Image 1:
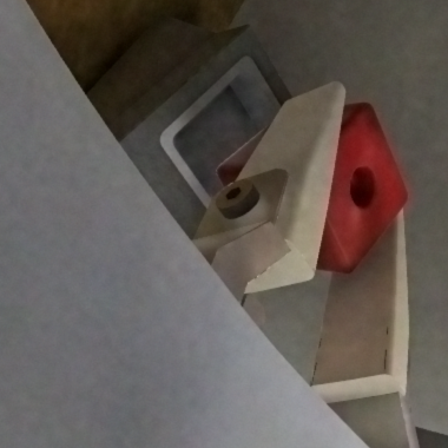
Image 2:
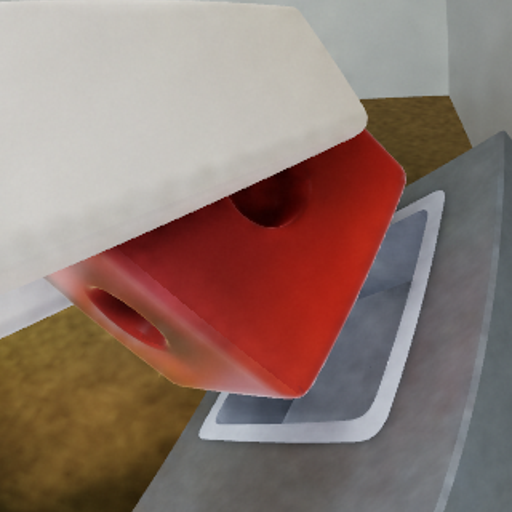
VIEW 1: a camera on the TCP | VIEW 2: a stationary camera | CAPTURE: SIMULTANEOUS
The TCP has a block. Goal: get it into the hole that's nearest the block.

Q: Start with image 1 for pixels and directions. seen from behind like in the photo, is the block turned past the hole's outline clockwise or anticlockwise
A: clockwise
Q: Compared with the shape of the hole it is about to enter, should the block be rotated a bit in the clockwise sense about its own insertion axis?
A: No
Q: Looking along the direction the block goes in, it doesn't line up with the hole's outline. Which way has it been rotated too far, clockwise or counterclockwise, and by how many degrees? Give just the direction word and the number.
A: clockwise 8
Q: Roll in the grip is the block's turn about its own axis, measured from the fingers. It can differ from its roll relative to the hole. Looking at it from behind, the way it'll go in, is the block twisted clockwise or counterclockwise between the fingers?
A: clockwise
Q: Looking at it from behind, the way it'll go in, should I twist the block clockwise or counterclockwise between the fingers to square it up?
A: counterclockwise
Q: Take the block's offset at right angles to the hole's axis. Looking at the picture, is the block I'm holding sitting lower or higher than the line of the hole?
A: lower
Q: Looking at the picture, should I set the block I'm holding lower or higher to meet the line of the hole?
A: higher
